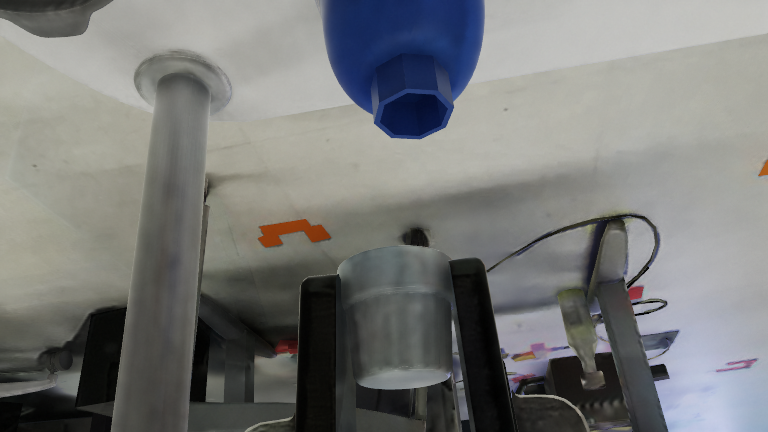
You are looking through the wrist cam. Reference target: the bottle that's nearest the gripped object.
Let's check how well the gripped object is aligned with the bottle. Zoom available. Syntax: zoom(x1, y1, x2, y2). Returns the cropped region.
zoom(120, 2, 550, 432)
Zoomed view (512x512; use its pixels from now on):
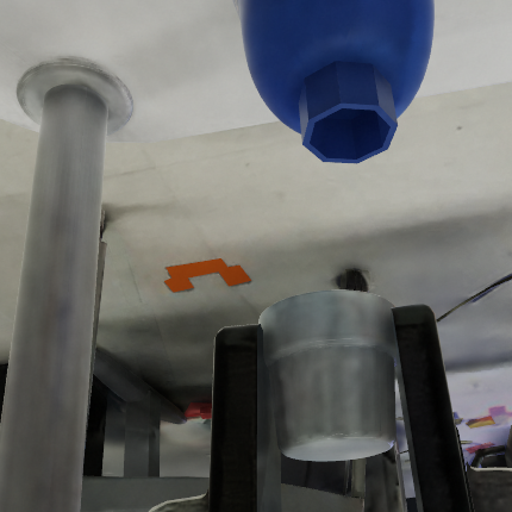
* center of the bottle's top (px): (349, 135)
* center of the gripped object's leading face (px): (327, 316)
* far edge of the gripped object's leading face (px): (332, 340)
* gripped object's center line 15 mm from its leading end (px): (334, 399)
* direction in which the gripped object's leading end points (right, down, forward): [-0.07, -0.89, 0.45]
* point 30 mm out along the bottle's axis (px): (365, 263)
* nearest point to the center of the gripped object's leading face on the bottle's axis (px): (370, 307)
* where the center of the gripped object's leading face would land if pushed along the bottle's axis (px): (312, 145)

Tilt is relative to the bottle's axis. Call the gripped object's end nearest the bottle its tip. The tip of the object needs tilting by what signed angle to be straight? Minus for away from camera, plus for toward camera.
-3°

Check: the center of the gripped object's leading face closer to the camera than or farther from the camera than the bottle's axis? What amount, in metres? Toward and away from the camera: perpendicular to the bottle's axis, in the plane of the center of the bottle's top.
0.0019 m farther

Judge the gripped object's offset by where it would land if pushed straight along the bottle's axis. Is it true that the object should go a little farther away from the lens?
No
